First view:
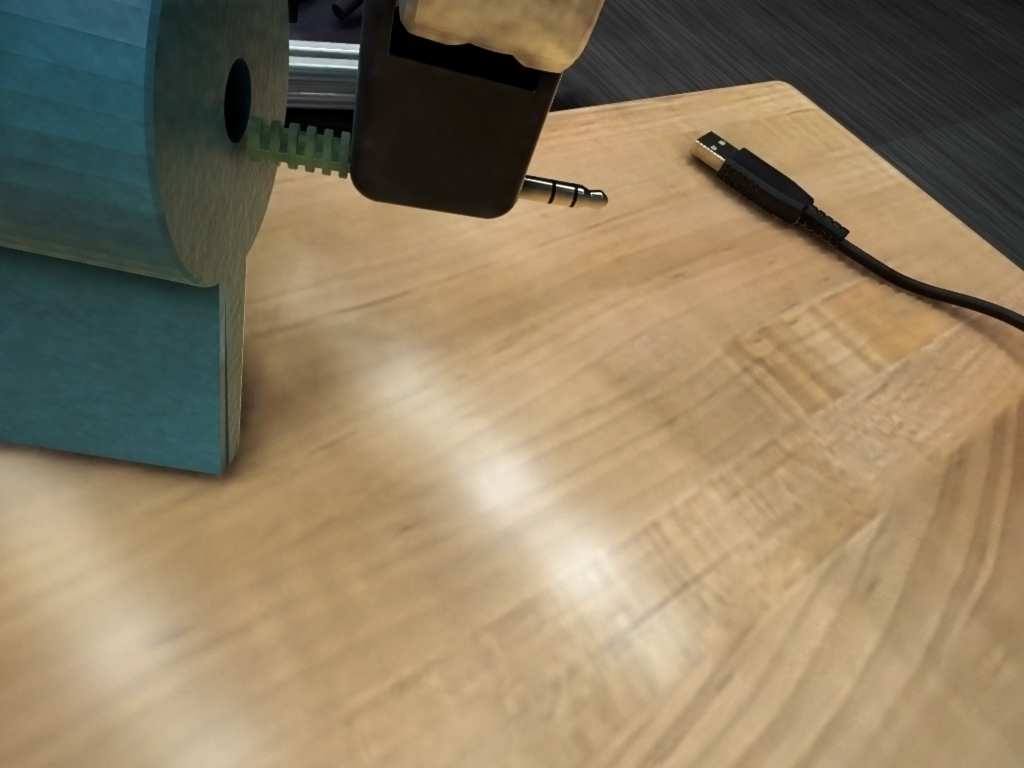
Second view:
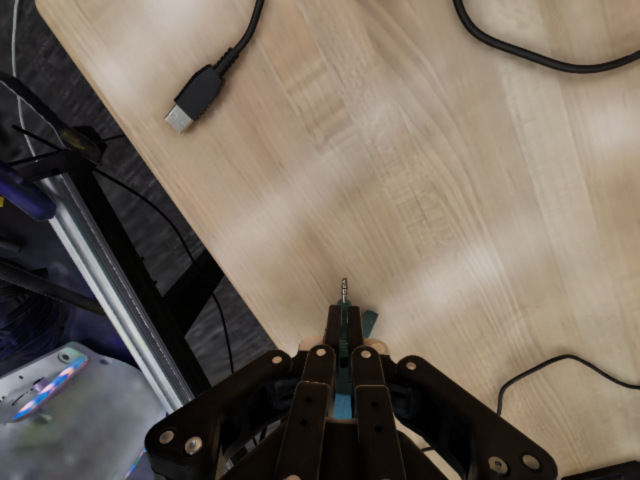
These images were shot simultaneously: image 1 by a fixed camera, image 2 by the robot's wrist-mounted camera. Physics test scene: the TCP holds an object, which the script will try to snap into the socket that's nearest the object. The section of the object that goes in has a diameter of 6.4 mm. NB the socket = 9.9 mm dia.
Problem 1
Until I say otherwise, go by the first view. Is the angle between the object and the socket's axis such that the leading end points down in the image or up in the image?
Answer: down
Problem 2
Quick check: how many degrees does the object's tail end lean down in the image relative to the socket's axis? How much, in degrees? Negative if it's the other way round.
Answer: -4
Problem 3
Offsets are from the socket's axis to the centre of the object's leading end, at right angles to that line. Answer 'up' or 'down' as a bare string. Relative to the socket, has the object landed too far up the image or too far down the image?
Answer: down
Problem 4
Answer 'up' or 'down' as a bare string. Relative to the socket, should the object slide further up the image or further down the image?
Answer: up
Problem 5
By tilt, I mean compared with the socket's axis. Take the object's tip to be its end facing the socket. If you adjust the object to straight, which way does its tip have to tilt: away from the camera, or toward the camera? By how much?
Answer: Away from the camera, 8 degrees
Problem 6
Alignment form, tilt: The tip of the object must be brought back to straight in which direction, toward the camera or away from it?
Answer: The tip must be brought back 8° away from the camera.
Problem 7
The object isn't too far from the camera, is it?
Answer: Yes, it is.
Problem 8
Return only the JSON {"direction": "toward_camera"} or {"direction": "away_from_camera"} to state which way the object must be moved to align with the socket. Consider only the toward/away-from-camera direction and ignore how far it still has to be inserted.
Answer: {"direction": "toward_camera"}
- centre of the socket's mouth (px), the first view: (238, 101)
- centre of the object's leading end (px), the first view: (250, 138)
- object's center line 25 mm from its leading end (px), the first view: (439, 172)
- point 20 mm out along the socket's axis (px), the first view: (398, 142)
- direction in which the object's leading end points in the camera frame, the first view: [-0.96, -0.08, -0.28]
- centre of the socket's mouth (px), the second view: (342, 361)
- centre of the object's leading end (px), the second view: (343, 354)
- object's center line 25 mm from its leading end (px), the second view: (344, 318)
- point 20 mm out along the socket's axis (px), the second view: (348, 334)
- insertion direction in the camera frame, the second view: [-0.14, 0.90, 0.40]
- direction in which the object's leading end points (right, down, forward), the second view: [0.01, 0.93, 0.37]
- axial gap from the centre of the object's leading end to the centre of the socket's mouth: 1 mm
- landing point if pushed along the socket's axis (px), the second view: (343, 355)
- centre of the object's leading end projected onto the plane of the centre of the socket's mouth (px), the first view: (241, 136)
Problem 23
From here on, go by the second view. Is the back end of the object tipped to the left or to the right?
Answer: left
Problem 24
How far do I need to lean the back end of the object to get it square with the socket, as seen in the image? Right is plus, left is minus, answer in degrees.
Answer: 9°
